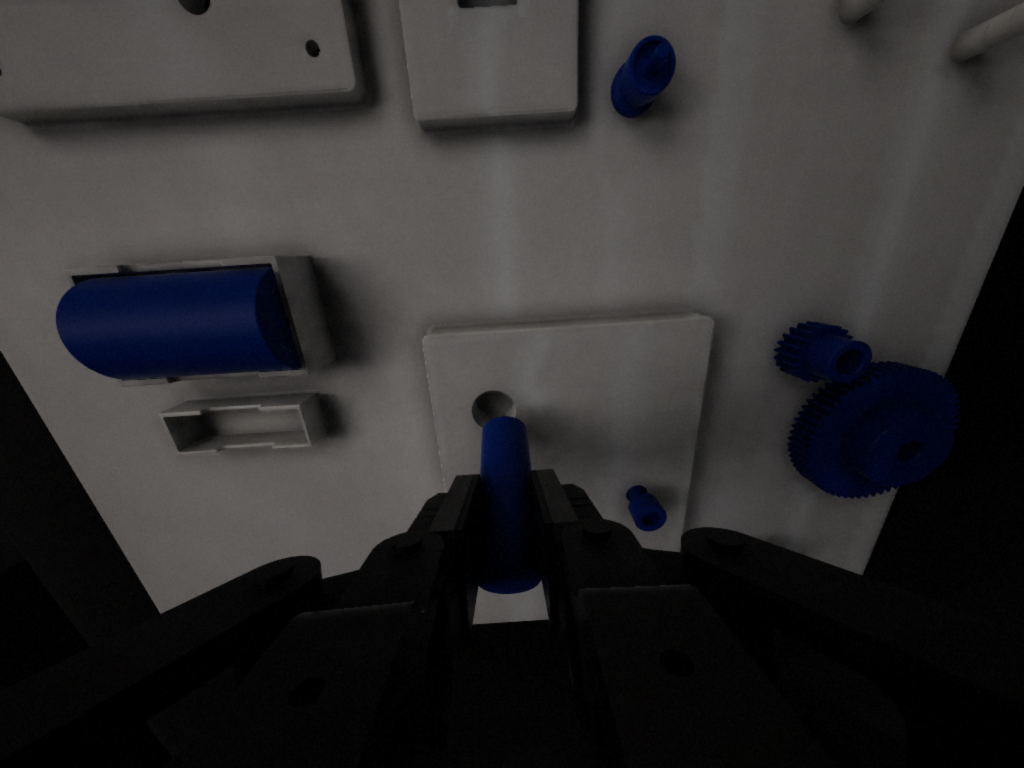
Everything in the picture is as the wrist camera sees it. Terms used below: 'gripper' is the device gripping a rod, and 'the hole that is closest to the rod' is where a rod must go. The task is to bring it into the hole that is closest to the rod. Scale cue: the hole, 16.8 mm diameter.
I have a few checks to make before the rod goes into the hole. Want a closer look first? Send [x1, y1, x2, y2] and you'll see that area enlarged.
[380, 300, 670, 590]
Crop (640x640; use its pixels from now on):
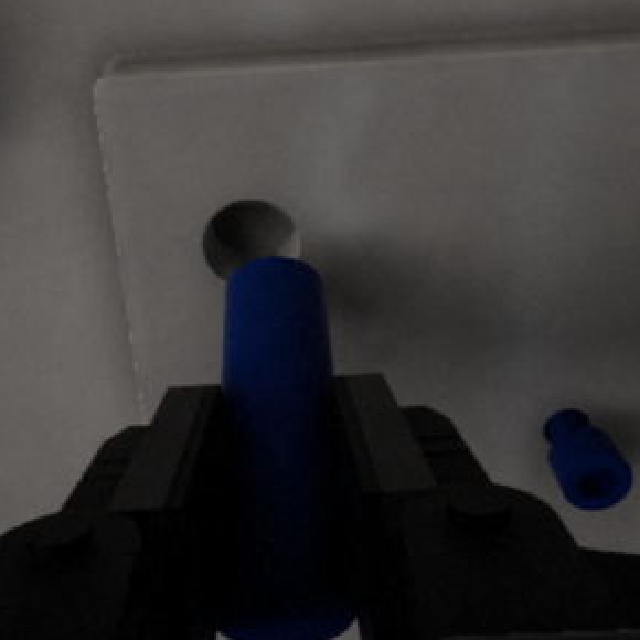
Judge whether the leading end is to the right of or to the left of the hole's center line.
Right
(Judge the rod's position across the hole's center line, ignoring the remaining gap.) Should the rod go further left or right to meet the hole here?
left
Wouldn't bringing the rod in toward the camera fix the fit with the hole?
Yes
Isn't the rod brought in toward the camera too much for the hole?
No
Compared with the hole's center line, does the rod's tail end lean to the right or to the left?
Right
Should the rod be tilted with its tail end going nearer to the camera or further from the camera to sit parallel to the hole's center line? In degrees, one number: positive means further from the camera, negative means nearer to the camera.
-18
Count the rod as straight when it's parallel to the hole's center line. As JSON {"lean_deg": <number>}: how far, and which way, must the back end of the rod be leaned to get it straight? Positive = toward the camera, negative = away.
{"lean_deg": 18}
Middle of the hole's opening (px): [251, 245]
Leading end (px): [275, 290]
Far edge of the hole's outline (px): [250, 288]
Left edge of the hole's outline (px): [202, 244]
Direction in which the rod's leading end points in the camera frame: [-0.04, -0.62, 0.78]
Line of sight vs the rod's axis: 46°
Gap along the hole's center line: 11.9 mm
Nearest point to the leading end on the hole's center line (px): [249, 276]
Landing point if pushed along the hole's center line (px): [274, 258]
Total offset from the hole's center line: 4.8 mm
